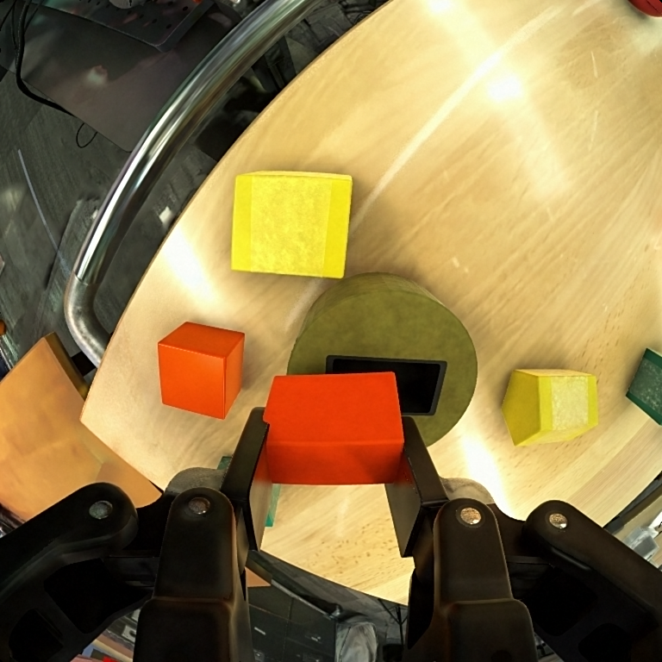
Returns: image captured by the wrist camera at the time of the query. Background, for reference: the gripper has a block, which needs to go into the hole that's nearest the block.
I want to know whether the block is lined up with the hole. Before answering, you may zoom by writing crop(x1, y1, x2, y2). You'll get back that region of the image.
crop(190, 280, 530, 620)
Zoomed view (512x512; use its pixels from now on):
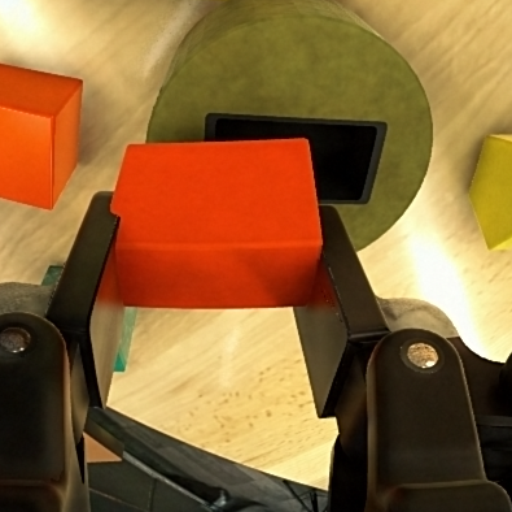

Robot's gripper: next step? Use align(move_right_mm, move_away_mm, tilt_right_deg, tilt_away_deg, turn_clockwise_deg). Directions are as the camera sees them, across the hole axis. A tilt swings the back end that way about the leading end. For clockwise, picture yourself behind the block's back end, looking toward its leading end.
align(16.9, 6.6, 3, -17, 7)

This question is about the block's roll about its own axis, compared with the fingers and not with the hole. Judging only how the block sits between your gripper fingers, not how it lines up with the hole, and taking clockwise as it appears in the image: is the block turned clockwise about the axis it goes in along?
No

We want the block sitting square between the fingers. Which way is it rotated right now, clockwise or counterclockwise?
Right now it's rotated counterclockwise, by 9°.
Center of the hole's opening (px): (293, 162)
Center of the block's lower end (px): (219, 170)
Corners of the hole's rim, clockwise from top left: (215, 118), (378, 126), (362, 200), (211, 194)
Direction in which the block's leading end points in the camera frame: [0.04, -0.59, 0.80]
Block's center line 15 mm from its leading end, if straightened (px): (217, 211)
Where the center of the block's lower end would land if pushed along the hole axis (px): (220, 145)
